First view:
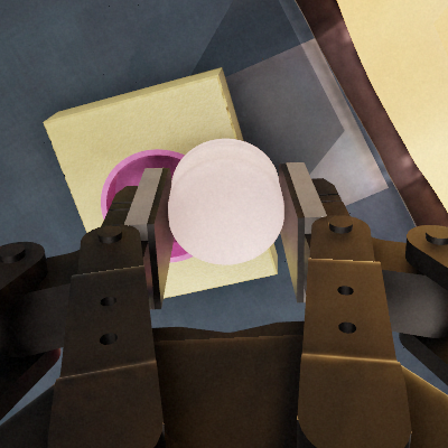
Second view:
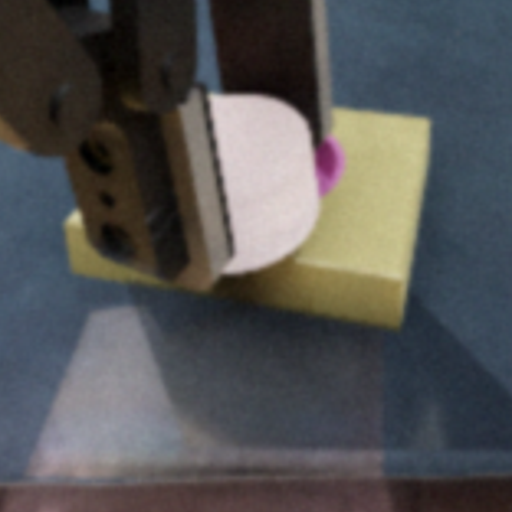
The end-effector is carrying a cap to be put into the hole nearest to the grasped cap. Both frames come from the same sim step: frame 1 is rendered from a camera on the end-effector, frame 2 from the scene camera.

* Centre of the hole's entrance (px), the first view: [161, 207]
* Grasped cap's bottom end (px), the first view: [225, 189]
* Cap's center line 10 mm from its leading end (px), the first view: [226, 204]
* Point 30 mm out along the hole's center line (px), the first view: [138, 256]
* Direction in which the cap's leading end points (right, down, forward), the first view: [-0.04, -0.34, 0.94]
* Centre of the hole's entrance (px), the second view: [258, 160]
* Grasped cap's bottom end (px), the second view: [236, 210]
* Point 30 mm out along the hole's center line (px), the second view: [253, 37]
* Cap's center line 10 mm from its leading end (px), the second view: [229, 169]
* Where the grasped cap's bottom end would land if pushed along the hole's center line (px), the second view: [237, 224]
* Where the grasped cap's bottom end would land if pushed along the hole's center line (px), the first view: [226, 185]

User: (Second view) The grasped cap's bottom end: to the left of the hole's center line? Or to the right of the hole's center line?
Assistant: Left

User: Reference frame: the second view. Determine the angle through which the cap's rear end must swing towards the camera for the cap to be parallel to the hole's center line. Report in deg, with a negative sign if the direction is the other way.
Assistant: -3

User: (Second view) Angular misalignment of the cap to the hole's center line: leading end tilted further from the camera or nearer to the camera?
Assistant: Further

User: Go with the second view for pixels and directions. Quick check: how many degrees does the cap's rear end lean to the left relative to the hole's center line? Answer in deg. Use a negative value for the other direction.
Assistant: 5

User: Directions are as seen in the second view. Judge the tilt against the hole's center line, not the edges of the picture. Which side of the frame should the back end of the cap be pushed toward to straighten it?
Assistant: Right

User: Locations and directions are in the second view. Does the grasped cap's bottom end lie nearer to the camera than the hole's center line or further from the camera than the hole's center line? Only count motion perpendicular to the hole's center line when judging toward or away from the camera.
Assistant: Nearer
